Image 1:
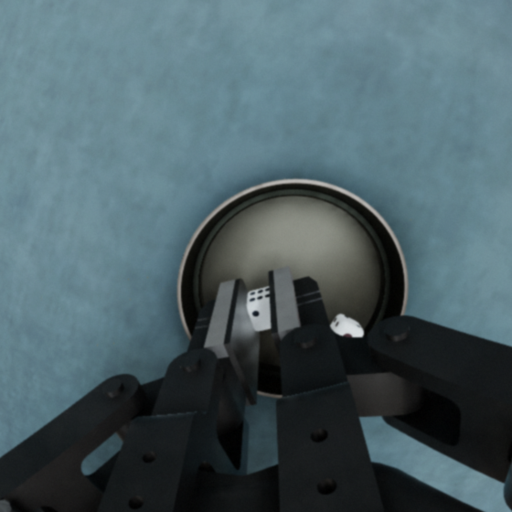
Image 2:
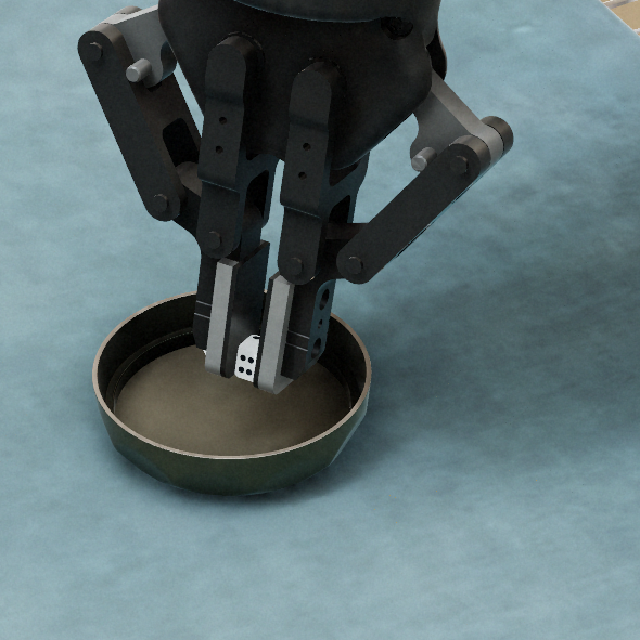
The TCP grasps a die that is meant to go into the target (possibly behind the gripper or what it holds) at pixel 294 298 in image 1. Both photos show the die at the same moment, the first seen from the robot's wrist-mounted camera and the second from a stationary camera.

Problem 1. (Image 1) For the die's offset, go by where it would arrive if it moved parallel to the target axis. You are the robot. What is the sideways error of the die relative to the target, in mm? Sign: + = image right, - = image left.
-10 mm
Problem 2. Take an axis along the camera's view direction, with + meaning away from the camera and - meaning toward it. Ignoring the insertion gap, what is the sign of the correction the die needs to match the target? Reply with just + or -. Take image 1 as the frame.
+
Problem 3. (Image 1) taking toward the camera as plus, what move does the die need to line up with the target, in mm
-1 mm
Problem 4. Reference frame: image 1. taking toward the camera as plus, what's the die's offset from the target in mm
+1 mm
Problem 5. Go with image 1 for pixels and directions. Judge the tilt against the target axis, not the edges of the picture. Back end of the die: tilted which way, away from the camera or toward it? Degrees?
Away from the camera, 14°
